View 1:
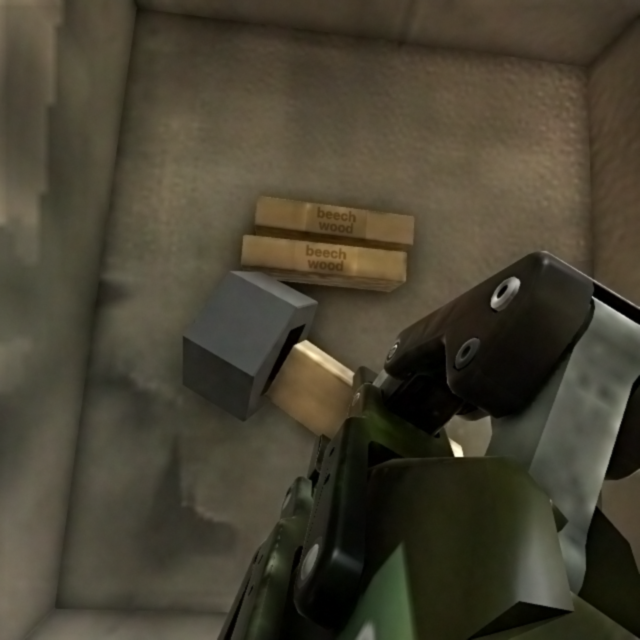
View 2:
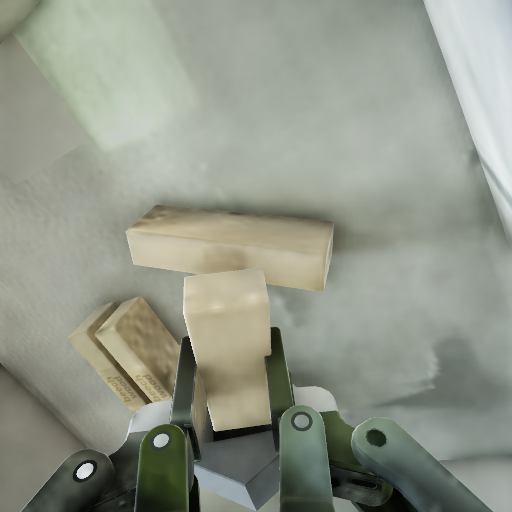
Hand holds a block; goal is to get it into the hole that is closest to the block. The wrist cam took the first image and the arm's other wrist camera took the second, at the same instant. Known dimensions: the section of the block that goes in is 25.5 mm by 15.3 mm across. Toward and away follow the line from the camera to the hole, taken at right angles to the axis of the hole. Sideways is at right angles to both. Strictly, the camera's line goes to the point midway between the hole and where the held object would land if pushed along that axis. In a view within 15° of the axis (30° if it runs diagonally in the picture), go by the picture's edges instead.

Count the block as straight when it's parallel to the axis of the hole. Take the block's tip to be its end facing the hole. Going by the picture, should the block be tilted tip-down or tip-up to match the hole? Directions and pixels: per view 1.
tip-down
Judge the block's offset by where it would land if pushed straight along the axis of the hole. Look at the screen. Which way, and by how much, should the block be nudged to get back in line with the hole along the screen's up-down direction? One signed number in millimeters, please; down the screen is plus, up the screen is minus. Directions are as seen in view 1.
-2 mm
